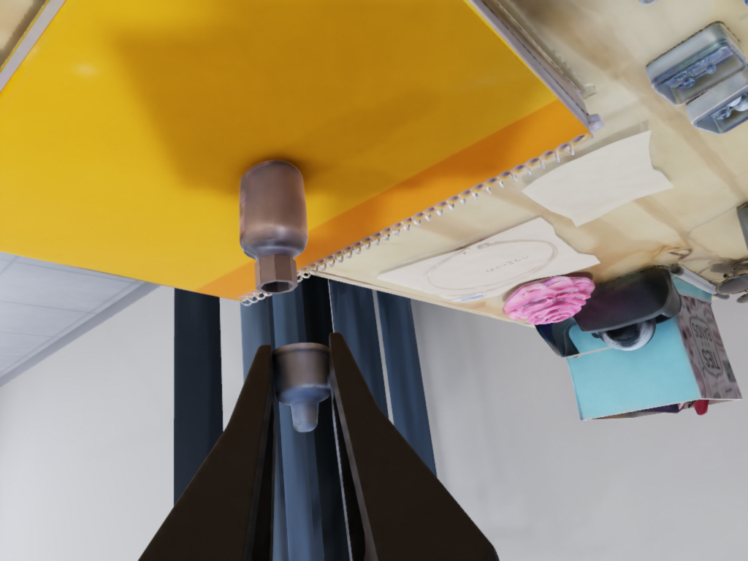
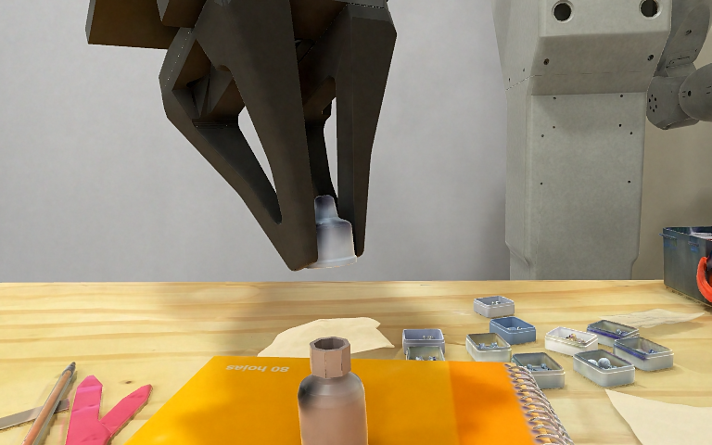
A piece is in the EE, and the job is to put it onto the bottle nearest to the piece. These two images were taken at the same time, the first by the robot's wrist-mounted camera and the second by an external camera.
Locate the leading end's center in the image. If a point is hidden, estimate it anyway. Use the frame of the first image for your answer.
[300, 353]

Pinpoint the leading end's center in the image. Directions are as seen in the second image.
[330, 264]

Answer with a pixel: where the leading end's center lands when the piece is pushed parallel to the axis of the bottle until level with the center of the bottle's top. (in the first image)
[294, 278]

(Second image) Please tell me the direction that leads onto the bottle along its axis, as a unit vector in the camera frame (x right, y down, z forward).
[0.03, 0.99, 0.13]

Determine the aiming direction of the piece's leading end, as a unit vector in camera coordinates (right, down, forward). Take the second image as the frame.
[0.11, 0.99, 0.03]

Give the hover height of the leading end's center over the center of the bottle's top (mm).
23.0

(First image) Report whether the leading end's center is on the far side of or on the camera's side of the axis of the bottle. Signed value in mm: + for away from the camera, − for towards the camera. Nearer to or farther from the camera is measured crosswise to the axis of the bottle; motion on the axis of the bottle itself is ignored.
-6.6

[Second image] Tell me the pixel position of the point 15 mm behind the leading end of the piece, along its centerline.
[325, 217]

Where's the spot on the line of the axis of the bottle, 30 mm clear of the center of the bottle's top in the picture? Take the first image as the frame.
[283, 383]

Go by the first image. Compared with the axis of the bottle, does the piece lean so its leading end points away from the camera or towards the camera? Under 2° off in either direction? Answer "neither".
Away

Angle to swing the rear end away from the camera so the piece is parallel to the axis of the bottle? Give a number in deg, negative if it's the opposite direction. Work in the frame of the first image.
7

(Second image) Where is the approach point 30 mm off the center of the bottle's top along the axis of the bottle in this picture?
[326, 247]

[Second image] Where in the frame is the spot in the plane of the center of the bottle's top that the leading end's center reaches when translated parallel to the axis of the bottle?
[333, 334]

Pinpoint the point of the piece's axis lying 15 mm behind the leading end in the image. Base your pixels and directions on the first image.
[303, 404]

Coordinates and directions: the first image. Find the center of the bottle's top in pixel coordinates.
[276, 287]

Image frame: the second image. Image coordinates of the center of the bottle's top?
[329, 343]

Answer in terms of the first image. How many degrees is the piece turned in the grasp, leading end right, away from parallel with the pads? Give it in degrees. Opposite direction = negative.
-1
